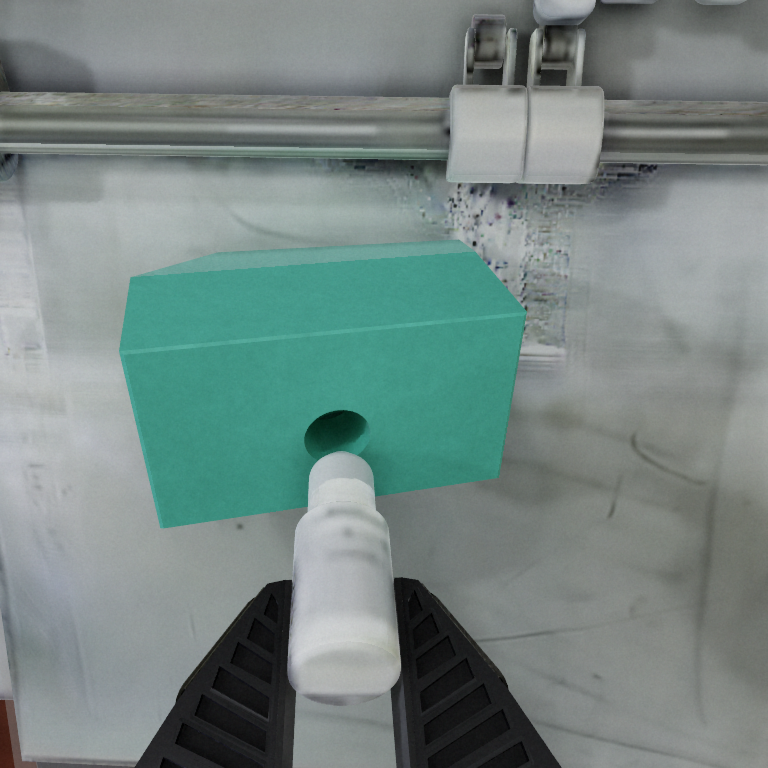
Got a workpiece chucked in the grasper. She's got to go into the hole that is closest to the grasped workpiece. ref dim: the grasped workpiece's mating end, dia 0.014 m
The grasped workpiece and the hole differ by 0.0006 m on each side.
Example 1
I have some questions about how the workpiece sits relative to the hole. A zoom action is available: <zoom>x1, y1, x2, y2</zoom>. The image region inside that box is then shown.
<zoom>180, 390, 530, 740</zoom>
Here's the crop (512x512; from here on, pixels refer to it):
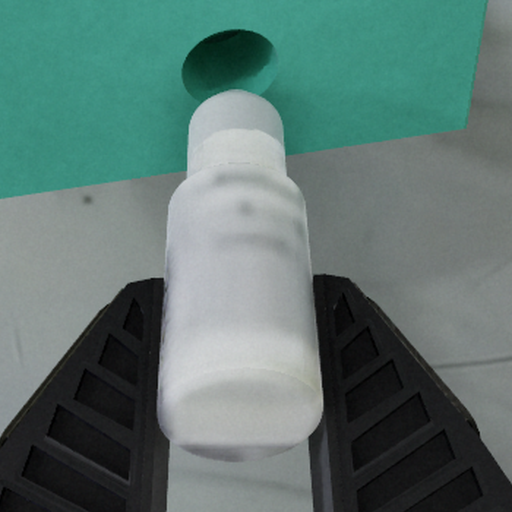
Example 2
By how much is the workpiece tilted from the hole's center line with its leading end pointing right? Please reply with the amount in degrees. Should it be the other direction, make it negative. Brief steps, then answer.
Leading end at (235, 103)
50 mm back along its center line: (240, 405)
If it were straight, that would be at (317, 391)
The difference has a component of 77.4 px left
At about 8.96 px/mm, that's 77.4 / 8.96 = 8.6 mm
Its tail end leans asin(8.6 / 50) = 10° that way, so its leading end points right
Answer: 10
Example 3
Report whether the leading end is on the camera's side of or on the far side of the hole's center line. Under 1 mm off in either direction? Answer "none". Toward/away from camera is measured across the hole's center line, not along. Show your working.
Leading end at (235, 103), hole at (230, 69)
Gap along the axis ≈ 3.0 mm
Pushed straight in, it lands at (232, 91)
Its miss has a component of 21.7 px away from the camera
Scale that way ≈ 4.89 px/mm
Offset = 21.7 / 4.89 = 4.4 mm
Answer: Far side
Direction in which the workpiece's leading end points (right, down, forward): [-0.06, -0.58, 0.81]
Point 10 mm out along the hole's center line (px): (243, 112)
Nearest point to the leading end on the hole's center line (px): (234, 81)
